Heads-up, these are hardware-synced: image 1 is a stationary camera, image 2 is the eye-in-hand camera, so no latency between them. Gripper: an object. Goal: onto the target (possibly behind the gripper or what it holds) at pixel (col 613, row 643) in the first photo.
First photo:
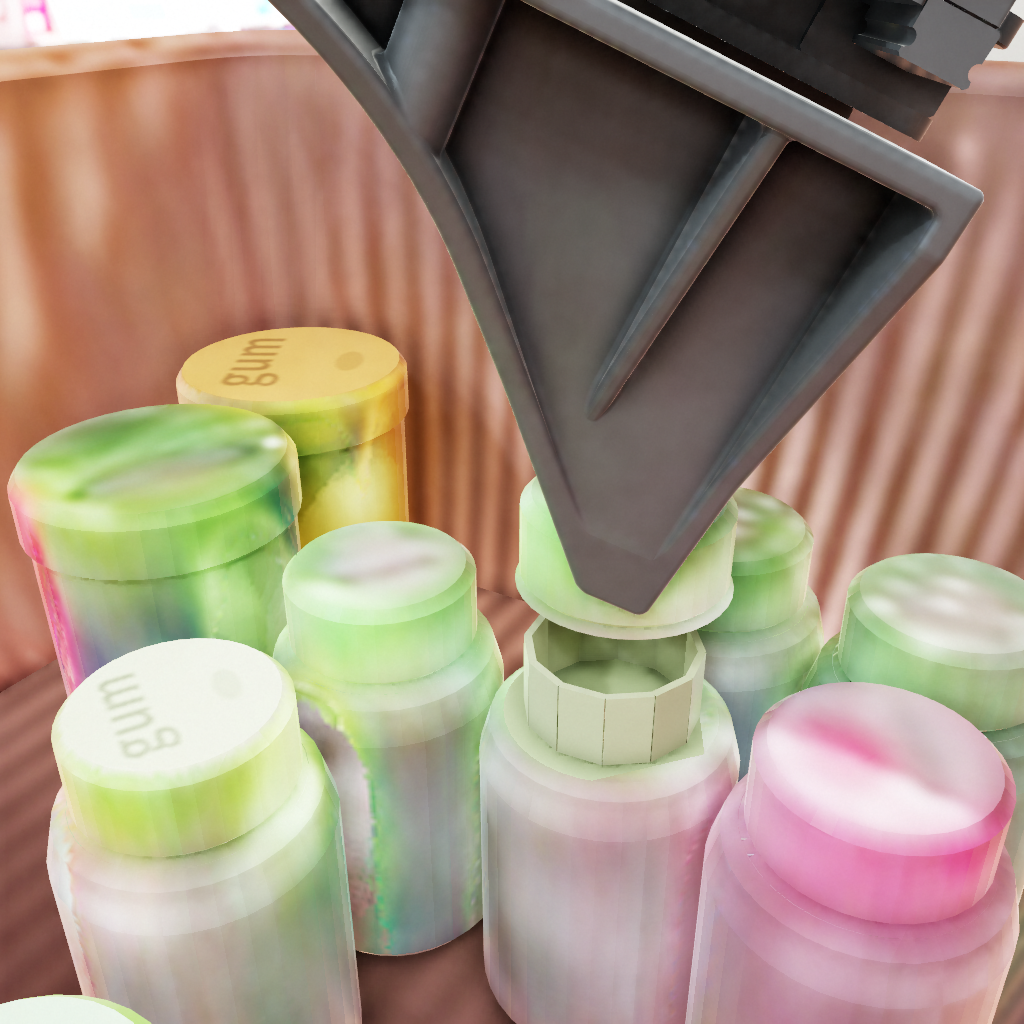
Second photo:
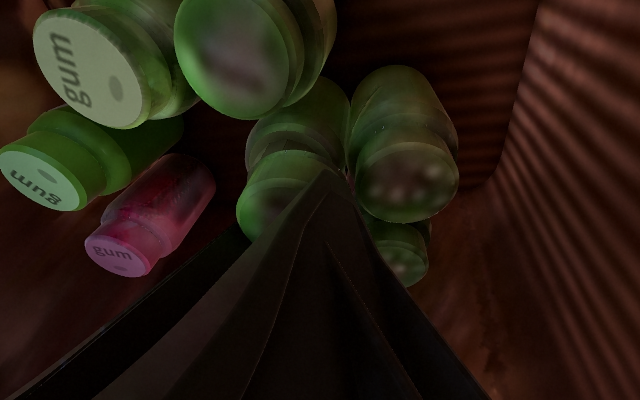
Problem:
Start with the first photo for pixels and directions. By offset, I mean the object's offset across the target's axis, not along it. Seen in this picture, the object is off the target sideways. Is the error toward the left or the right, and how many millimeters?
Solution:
Toward the right, 1 mm
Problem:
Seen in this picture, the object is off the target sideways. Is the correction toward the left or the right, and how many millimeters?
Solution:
Toward the left, 1 mm
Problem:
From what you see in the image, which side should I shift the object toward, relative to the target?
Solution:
The left
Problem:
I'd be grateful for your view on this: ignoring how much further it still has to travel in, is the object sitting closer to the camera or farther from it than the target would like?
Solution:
farther
